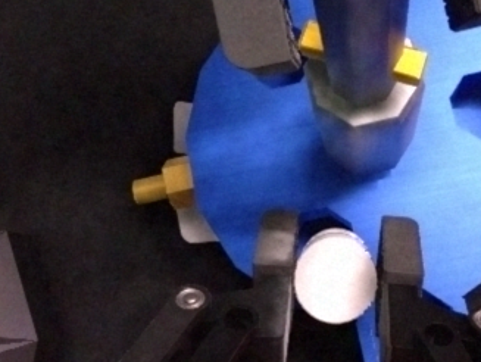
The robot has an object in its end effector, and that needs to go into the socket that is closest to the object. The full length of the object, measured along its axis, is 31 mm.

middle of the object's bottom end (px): (335, 263)
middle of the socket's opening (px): (319, 245)
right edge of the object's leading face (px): (371, 263)
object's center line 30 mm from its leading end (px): (335, 279)
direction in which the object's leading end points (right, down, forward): [0.02, 0.08, 1.00]
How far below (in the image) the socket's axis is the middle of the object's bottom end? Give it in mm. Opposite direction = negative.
+5
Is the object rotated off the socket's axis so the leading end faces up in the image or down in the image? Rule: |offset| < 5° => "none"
up
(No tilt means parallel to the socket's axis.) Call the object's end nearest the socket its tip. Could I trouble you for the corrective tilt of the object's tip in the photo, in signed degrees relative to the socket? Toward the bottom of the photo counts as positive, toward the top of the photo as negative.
+9°
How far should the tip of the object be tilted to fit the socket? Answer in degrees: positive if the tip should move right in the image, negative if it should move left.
+3°
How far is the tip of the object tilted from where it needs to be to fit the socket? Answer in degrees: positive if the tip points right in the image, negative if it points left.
-3°
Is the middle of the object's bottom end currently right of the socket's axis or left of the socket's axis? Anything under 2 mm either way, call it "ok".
right
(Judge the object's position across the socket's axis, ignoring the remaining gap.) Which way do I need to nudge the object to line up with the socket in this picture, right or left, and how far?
Left, 4 mm
